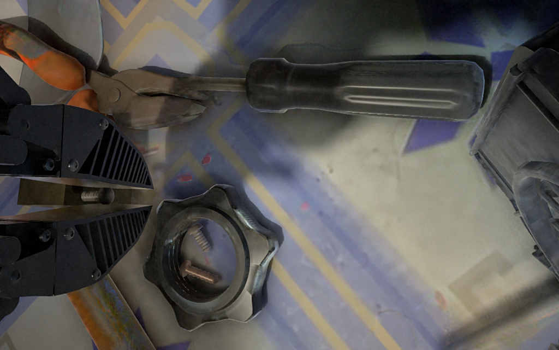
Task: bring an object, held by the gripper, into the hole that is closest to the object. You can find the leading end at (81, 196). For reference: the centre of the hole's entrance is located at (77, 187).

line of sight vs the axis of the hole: 43°
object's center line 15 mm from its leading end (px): (107, 195)
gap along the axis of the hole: 2.4 mm
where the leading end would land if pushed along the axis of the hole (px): (77, 196)
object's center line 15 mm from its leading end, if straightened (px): (107, 196)
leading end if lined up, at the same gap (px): (81, 187)
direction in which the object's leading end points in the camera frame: [-0.94, 0.04, 0.35]
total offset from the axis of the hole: 4.2 mm
